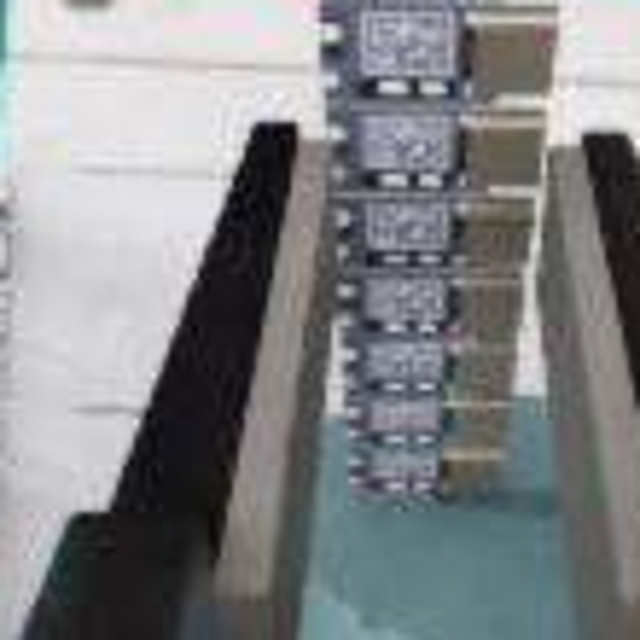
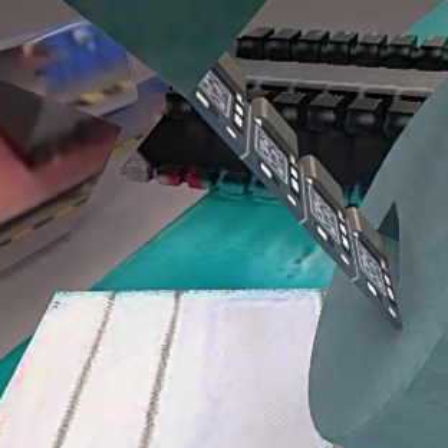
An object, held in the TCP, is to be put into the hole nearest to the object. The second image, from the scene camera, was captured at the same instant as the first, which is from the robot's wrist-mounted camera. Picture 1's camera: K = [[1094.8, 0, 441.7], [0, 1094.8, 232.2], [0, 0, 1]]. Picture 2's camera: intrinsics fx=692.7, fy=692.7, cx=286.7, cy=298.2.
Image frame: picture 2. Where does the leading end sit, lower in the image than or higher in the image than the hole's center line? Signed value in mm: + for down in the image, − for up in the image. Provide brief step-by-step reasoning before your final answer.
Leading end at (390, 288), hole at (390, 248)
Gap along the axis ≈ 1.1 mm
Pushed straight in, it lands at (397, 290)
Its miss has a component of 36.6 px down in the image
Scale that way ≈ 6.49 px/mm
Offset = 36.6 / 6.49 = 5.6 mm
=> +5.6
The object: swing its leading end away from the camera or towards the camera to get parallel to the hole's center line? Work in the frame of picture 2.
towards
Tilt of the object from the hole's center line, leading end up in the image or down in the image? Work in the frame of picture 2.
down
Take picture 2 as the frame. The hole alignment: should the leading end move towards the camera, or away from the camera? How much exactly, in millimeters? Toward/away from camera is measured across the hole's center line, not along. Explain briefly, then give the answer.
Picture 2: leading end at (390, 288), hole at (390, 248)
Picture 1: leading end at (424, 489), hole at (522, 502)
Let g be the gap along the axis, d the offset away from picture 2's camera, and s the offset downward in picture 2
s ≈ 5.6 mm
In picture 2 it looks -2.4 mm out along the axis: 0.96 g + 0.29 d - 0.01 s = -2.4
In picture 1 it looks -12.9 mm across the axis (right is positive): 0.8 d - 0.6 s = -12.9
Solving: g = 1.2 mm, d = -11.9 mm
=> 11.9 mm away
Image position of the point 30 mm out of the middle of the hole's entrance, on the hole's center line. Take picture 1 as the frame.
(553, 292)
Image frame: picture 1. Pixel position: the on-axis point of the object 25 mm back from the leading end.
(424, 375)
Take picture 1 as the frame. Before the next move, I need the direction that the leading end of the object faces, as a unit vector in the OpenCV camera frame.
[-0.01, 0.69, 0.73]
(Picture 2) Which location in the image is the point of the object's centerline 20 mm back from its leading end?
(307, 194)
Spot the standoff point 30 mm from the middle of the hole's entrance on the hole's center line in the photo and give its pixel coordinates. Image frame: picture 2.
(218, 175)
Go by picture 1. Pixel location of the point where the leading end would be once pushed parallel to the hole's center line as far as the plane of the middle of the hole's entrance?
(423, 496)
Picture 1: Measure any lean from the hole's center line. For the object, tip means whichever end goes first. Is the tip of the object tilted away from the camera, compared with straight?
Yes
